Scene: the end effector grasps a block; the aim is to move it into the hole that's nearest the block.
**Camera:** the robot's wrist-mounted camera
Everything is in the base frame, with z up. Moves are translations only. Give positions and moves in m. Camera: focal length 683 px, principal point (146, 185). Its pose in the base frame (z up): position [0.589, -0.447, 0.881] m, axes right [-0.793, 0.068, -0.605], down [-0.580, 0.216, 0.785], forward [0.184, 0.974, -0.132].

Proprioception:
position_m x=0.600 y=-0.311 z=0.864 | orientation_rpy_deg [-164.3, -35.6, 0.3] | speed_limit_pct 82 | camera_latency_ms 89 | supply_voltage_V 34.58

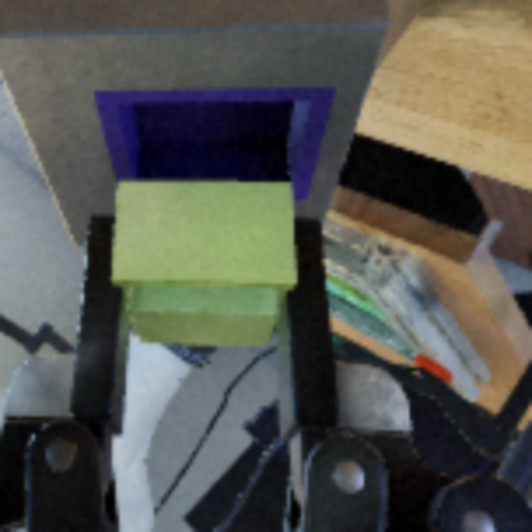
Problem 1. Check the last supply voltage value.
34.58 V
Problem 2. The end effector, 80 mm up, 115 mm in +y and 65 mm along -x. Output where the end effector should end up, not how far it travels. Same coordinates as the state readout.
x=0.535 y=-0.196 z=0.944
